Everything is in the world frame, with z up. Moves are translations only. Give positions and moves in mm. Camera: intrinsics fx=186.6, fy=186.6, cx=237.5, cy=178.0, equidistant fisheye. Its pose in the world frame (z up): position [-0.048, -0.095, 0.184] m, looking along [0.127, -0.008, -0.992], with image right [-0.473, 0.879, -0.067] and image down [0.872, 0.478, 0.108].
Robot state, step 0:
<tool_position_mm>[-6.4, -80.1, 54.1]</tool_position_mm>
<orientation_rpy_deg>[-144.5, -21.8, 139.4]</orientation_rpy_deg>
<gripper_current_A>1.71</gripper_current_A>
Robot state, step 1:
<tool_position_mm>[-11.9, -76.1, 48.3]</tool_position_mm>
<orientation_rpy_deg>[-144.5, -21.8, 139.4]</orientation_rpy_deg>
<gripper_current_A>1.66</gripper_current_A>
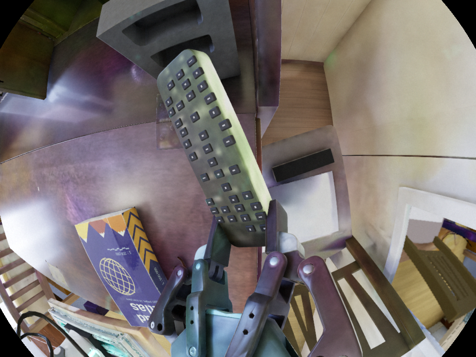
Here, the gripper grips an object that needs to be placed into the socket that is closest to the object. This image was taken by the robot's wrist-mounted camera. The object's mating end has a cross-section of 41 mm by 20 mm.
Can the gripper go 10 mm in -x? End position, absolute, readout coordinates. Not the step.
[-21.9, -76.1, 48.3]

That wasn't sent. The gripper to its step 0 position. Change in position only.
[5.5, -4.0, 5.8]
